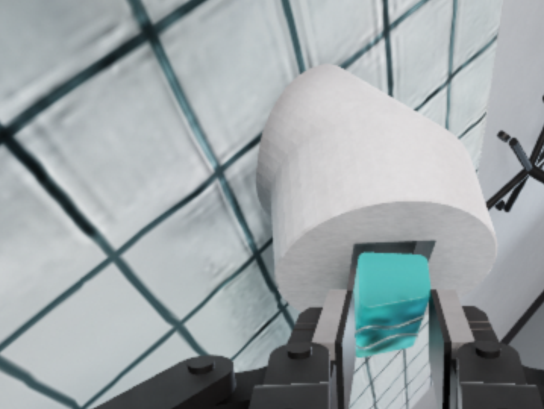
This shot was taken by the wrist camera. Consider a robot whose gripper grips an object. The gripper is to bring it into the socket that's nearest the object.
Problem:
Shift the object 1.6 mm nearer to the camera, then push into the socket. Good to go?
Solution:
No. Swing the object's back end 5.2 degrees to the right and 4.3 degrees further from the camera, pivoting on its leading end. Then make that move, and slide it straight in.
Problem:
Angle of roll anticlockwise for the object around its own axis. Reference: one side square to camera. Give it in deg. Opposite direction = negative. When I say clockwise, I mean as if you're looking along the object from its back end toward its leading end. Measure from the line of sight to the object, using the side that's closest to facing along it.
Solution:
-9.8
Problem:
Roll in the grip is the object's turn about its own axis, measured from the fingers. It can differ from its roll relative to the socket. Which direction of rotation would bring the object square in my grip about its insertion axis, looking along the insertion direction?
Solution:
Counterclockwise
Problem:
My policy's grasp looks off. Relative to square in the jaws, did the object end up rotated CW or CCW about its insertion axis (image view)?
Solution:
CW
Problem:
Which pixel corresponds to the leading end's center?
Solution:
[386, 281]
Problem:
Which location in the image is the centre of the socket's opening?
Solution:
[387, 273]
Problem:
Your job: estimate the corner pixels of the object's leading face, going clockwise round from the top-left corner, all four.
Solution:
[359, 251], [426, 254], [410, 307], [350, 305]
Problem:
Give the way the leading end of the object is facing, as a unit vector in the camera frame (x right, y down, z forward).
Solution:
[-0.04, -0.80, 0.60]
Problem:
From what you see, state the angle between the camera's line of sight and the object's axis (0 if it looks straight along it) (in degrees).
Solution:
54.2 degrees
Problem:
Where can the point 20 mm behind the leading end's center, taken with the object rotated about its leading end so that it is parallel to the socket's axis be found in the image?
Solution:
[397, 339]
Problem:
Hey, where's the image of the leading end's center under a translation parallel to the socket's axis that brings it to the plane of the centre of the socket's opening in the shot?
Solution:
[385, 276]
